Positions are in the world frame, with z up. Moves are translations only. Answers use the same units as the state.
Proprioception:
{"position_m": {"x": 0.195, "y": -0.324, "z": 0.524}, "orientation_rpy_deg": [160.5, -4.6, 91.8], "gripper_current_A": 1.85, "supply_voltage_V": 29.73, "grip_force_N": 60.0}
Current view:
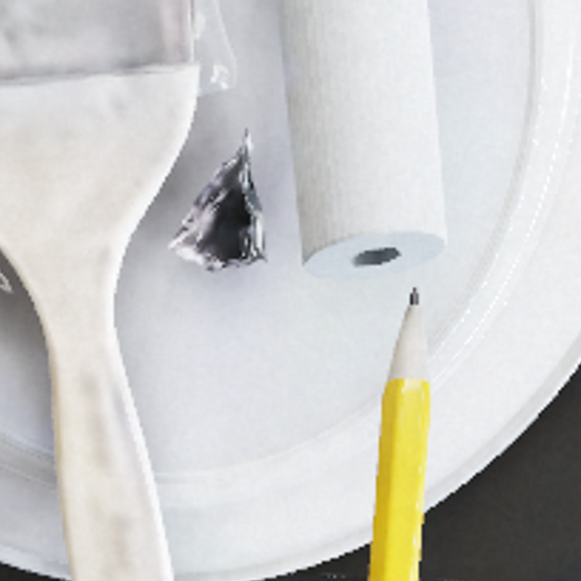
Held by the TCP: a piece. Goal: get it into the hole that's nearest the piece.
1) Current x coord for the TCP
0.195
